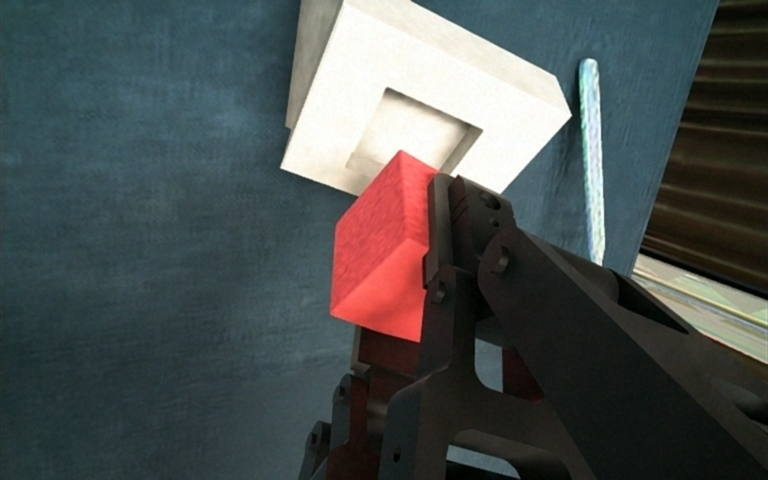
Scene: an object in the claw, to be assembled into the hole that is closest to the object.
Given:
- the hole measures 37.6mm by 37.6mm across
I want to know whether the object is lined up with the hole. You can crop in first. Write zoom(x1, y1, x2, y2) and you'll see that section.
zoom(230, 0, 550, 320)
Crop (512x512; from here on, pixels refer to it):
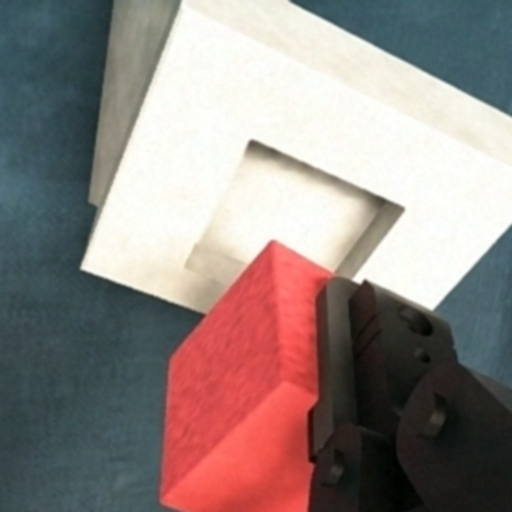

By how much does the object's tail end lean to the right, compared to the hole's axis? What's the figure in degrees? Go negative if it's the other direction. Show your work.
Leading end at (291, 340)
30 mm back along its center line: (303, 461)
If it were straight, that would be at (291, 465)
The difference has a component of 11.3 px to the right
At about 5.93 px/mm, that's 11.3 / 5.93 = 1.9 mm
Its tail end leans asin(1.9 / 30) = 4° that way, so its leading end points to the left
Answer: +4

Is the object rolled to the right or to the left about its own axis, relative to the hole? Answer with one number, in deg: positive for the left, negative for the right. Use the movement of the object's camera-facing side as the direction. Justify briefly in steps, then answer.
Across its leading end, its midline runs from (216, 301) to (358, 374)
Matched to the hole, that would run from (208, 312) to (367, 365)
So it's rolled about 10° to the right
Answer: -10

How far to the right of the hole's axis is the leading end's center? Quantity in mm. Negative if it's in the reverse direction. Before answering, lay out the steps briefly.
Leading end at (291, 340), hole at (289, 239)
Gap along the axis ≈ 32.4 mm
Pushed straight in, it lands at (290, 238)
Its miss has a component of 0.5 px to the right
Scale that way ≈ 4.42 px/mm
Offset = 0.5 / 4.42 = 0.1 mm
Answer: +0.1

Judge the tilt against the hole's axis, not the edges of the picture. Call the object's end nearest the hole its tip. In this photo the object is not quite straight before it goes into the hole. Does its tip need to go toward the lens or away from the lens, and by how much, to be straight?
Toward the lens, 2°

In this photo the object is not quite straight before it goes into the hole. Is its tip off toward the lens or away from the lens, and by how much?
Away from the lens, 2°
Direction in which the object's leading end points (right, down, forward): [-0.03, -0.72, 0.69]
